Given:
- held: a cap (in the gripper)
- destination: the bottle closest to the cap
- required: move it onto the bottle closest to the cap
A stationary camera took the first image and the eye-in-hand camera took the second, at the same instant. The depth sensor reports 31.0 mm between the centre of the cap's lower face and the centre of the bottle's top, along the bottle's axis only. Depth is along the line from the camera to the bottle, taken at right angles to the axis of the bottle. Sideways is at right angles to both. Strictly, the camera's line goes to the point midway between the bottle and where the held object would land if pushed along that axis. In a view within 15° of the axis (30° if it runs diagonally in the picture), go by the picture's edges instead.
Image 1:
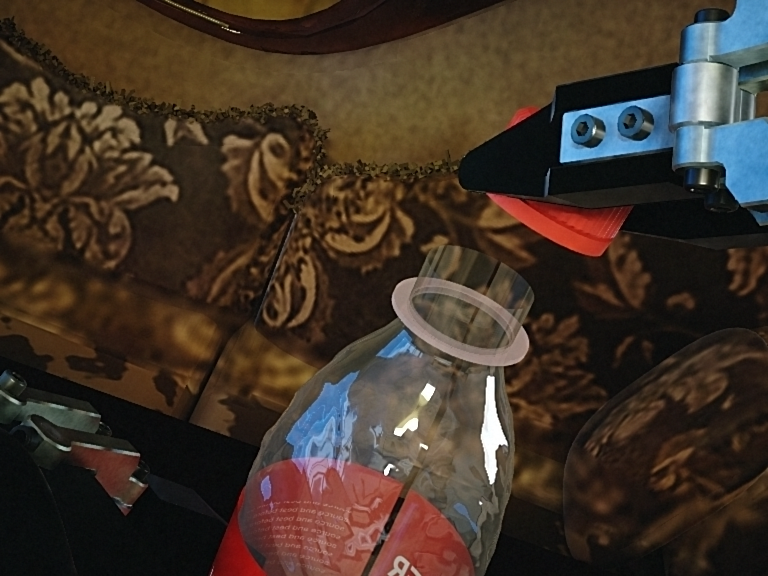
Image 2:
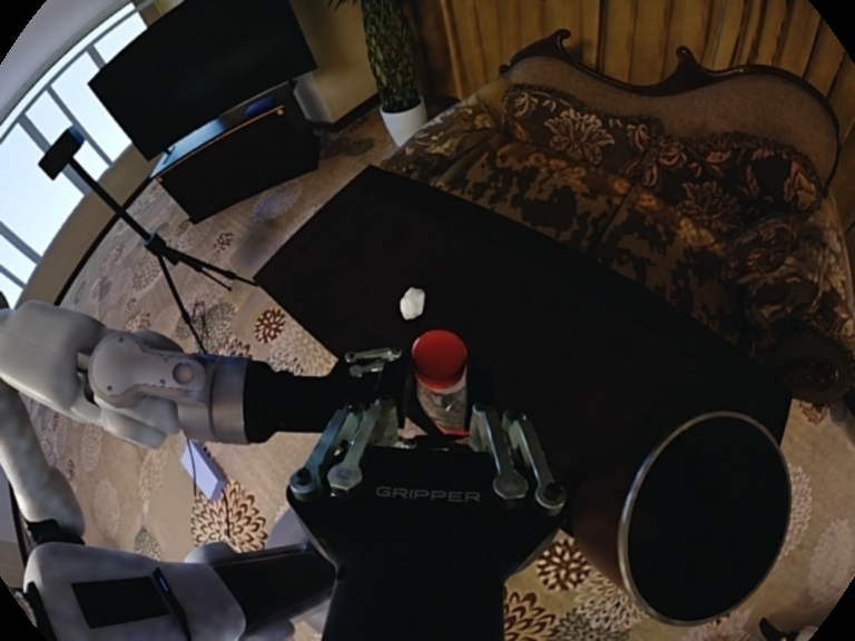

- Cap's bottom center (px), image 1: (539,214)
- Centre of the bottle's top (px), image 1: (462,316)
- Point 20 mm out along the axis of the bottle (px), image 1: (497,240)
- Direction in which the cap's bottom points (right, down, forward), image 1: [-0.49, 0.81, 0.32]
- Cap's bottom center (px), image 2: (438,364)
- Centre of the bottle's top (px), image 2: (445,369)
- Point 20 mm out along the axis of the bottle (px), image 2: (441,359)
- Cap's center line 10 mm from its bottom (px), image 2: (439,358)
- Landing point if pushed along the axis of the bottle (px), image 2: (446,380)
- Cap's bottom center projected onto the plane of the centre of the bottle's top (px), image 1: (482,335)
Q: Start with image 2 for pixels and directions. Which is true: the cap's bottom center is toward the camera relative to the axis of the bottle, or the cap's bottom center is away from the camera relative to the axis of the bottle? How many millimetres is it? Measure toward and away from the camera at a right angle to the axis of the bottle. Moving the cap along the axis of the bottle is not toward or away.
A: Toward, 6.8 mm
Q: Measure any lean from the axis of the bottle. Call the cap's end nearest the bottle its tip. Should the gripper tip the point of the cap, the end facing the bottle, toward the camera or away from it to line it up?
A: Toward the camera
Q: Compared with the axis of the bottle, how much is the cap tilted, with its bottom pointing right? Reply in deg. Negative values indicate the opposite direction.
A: -9
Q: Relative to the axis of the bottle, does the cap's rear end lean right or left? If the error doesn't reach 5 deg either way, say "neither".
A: Right
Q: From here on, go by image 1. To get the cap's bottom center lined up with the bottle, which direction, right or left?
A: Left
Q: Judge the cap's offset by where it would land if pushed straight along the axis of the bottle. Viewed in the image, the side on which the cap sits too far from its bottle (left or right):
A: Right
